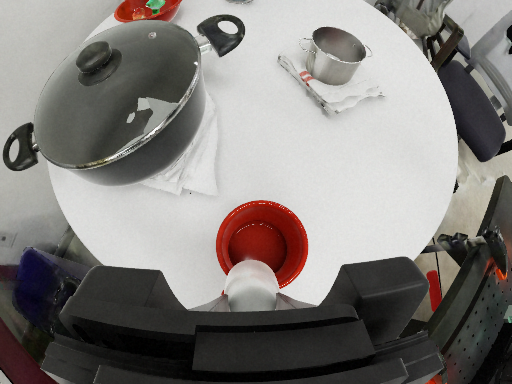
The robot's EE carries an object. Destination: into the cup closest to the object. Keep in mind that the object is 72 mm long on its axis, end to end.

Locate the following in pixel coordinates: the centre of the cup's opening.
[263, 245]

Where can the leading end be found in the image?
[251, 283]

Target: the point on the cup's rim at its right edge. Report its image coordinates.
[305, 245]

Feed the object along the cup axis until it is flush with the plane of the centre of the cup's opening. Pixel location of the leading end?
[250, 282]

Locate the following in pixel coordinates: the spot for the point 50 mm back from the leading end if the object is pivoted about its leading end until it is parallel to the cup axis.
[254, 290]

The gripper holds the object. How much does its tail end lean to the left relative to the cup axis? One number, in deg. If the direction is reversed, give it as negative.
1

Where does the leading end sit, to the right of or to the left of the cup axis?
left

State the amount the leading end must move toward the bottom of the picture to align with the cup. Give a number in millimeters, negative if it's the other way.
-36

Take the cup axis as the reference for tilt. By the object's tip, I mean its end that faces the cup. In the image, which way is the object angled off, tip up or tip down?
Tip up

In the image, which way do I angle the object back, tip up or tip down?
Tip down
